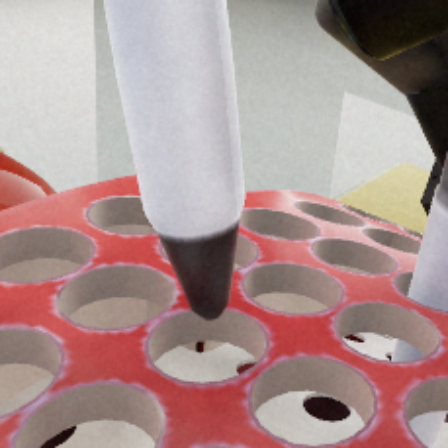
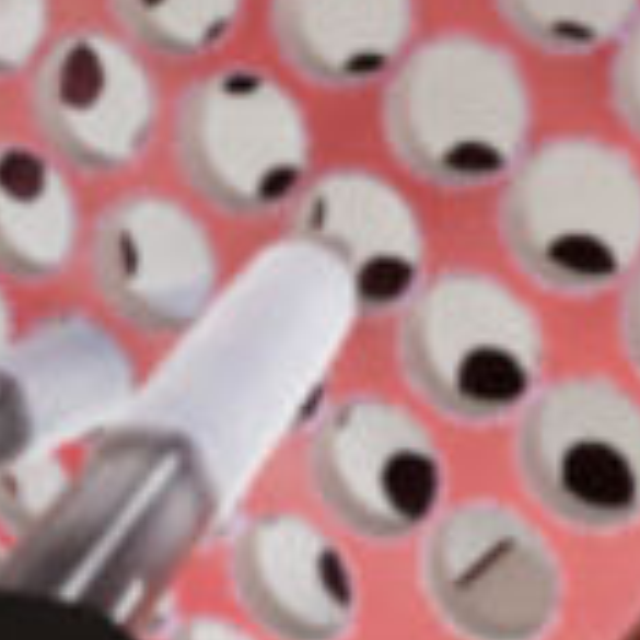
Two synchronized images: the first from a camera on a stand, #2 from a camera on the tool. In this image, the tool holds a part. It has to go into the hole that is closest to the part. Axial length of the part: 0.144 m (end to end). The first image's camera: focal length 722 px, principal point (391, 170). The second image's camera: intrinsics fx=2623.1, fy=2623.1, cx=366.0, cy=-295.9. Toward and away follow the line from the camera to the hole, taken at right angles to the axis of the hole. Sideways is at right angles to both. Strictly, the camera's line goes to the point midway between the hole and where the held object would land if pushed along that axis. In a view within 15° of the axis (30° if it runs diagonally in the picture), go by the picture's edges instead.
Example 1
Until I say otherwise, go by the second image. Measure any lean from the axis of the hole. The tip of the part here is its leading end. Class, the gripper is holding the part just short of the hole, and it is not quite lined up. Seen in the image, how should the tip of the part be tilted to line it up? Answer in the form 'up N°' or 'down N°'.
down 8.4°
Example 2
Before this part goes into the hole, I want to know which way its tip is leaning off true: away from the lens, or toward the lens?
Away from the lens
